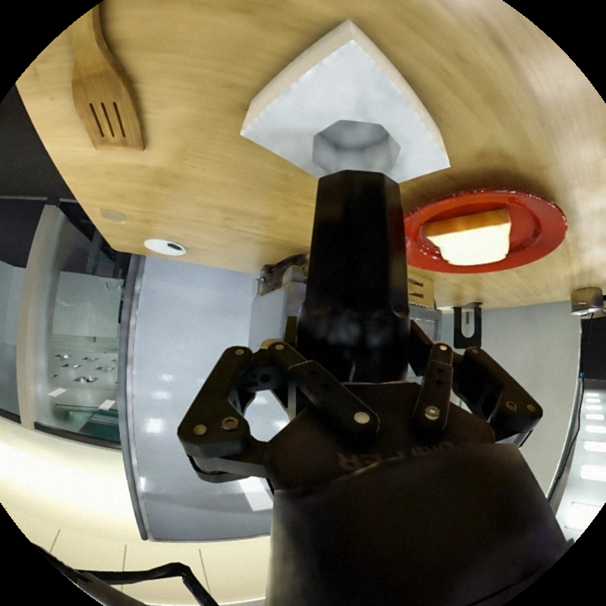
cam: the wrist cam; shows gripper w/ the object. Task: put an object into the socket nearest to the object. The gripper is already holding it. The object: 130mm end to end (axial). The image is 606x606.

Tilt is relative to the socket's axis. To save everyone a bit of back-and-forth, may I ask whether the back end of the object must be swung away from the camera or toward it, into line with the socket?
Toward

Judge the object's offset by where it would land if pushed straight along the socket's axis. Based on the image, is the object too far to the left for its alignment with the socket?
No

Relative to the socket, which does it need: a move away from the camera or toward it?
toward

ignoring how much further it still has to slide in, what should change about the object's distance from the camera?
make it closer
